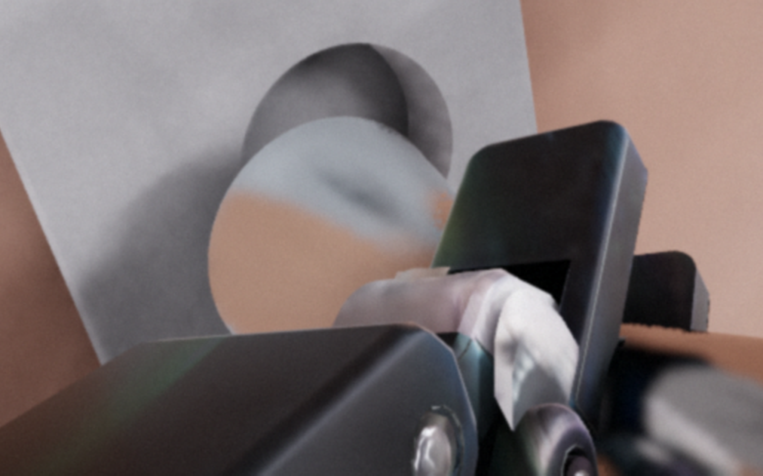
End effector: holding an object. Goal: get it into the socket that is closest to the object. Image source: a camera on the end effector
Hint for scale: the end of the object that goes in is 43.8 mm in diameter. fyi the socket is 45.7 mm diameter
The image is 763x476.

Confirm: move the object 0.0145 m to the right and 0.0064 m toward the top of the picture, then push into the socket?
Not yet. Tilt the object's rear end 3° to the left and 4° toward the bottom of the picture, pivoting on its leading end. Then make that move, and guide it straight in.
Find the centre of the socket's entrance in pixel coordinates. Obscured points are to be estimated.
(353,159)
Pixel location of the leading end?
(335,244)
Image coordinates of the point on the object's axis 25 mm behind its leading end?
(415,292)
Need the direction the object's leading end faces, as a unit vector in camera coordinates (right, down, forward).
[-0.57, -0.21, 0.79]
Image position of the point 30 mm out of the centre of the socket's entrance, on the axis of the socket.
(431,206)
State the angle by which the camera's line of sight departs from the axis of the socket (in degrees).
30
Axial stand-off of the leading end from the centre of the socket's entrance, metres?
0.0225 m
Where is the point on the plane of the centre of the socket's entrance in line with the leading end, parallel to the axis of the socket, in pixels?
(285,204)
